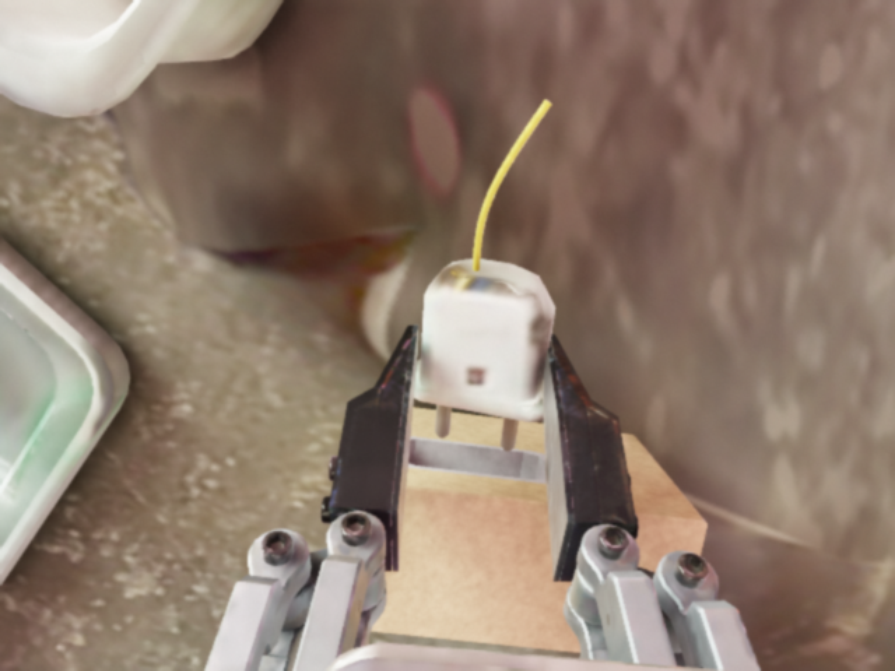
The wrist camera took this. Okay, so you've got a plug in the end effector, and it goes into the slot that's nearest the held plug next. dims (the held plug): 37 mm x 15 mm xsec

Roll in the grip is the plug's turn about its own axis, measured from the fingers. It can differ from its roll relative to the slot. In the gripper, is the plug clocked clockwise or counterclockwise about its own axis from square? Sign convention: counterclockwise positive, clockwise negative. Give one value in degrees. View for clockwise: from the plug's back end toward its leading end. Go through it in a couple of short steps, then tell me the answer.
Across its leading end, its midline runs from (435, 434) to (513, 450)
Square in the fingers, that would run from (434, 439) to (514, 444)
So it's rolled about 11° clockwise
=> -11
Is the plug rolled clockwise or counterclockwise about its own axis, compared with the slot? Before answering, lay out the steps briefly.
Across its leading end, its midline runs from (435, 434) to (513, 450)
Matched to the slot, that would run from (434, 440) to (514, 444)
So it's rolled about 13° clockwise
=> clockwise
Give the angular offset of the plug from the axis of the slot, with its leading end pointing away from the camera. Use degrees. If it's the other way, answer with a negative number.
+24
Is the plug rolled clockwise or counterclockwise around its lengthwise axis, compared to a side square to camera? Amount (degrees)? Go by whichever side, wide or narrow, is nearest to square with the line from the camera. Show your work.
Across its leading end, its midline runs from (435, 434) to (513, 450)
Square to the camera, that would run from (434, 437) to (514, 446)
So it's rolled about 7° clockwise
=> clockwise, 7°
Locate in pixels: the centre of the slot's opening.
(473, 458)
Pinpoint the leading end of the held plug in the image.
(474, 442)
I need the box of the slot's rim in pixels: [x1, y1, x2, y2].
[394, 439, 550, 479]
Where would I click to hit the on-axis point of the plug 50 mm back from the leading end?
(492, 280)
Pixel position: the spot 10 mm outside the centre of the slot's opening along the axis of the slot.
(478, 422)
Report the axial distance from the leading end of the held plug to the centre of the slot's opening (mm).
4.5 mm
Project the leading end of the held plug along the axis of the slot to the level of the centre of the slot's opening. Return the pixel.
(471, 458)
